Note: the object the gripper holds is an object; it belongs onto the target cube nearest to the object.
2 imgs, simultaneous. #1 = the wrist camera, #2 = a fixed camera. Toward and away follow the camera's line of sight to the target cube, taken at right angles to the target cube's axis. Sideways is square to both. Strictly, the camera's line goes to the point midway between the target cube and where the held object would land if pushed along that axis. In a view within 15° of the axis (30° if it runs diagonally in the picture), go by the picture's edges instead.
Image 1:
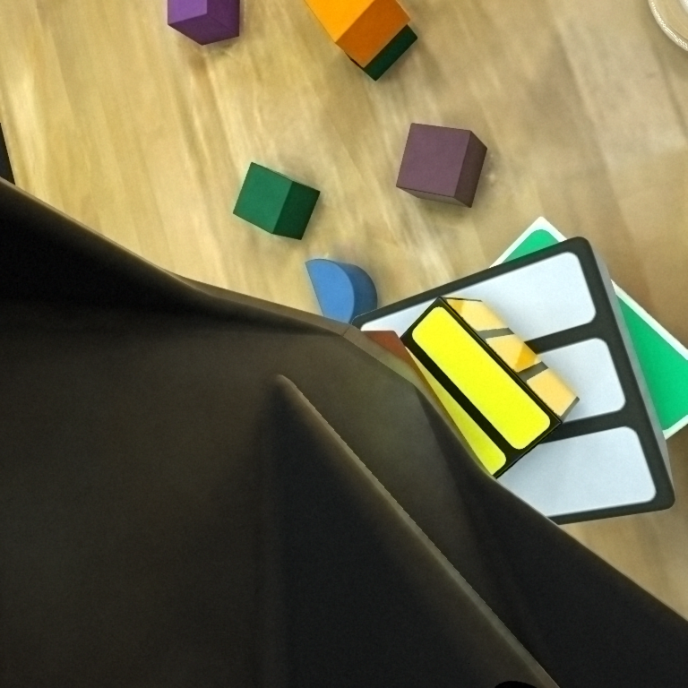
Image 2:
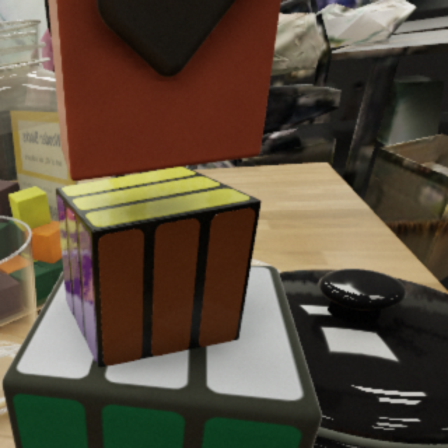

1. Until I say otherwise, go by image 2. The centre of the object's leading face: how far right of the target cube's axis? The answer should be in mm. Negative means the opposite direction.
0
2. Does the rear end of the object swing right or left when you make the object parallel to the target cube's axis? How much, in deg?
1 degree right
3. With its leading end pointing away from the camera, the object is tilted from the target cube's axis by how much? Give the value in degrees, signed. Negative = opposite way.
-1
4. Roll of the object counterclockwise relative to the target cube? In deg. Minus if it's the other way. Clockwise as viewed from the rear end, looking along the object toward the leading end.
-9
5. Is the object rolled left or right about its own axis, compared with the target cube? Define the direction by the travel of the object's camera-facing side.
left
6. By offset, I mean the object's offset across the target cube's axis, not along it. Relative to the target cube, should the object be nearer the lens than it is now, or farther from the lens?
Farther
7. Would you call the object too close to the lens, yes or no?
Yes
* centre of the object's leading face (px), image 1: [376, 436]
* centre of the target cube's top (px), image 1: [438, 413]
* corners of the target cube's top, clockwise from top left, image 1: [438, 294], [564, 423], [437, 529], [334, 404]
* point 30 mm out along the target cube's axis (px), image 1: [361, 450]
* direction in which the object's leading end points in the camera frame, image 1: [0.45, -0.03, 0.89]
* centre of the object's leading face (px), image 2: [144, 153]
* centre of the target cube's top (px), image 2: [144, 192]
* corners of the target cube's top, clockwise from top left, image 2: [54, 187], [183, 164], [263, 199], [91, 230]
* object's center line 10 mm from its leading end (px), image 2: [145, 83]
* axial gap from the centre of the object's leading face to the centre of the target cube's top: 9 mm
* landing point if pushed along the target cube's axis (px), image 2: [143, 206]
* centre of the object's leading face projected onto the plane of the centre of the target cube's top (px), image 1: [396, 427]
